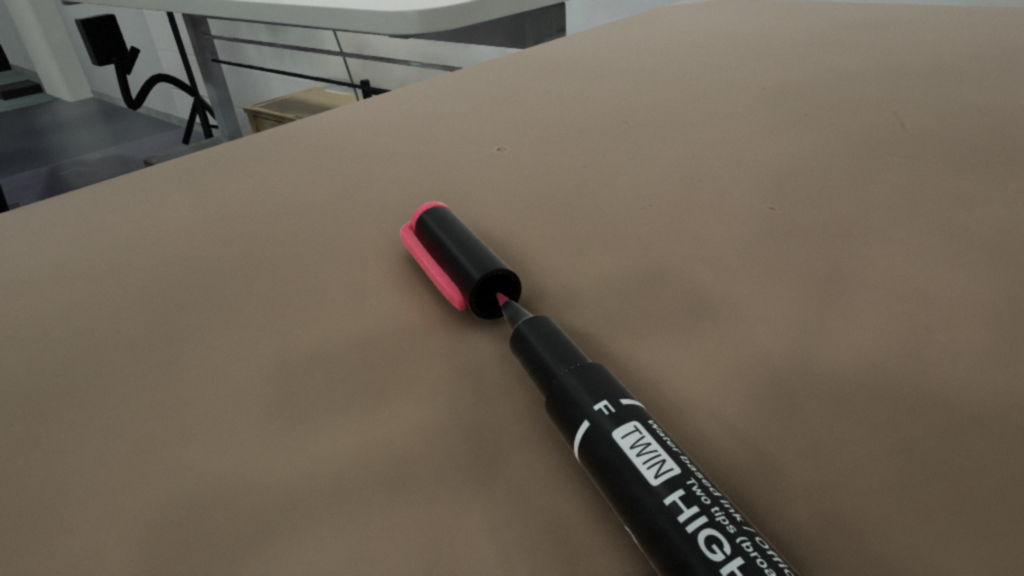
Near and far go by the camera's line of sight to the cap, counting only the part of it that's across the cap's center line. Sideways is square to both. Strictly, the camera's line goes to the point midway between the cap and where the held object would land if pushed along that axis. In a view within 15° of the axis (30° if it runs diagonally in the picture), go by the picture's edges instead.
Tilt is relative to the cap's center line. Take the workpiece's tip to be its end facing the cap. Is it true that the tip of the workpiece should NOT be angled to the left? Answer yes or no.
no

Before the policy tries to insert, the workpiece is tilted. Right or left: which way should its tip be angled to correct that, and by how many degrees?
Left, 2 degrees

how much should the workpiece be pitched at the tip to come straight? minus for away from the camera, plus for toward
+3°

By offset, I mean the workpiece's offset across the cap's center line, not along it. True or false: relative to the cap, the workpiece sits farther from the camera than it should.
False

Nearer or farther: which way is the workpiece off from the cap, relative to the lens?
Nearer
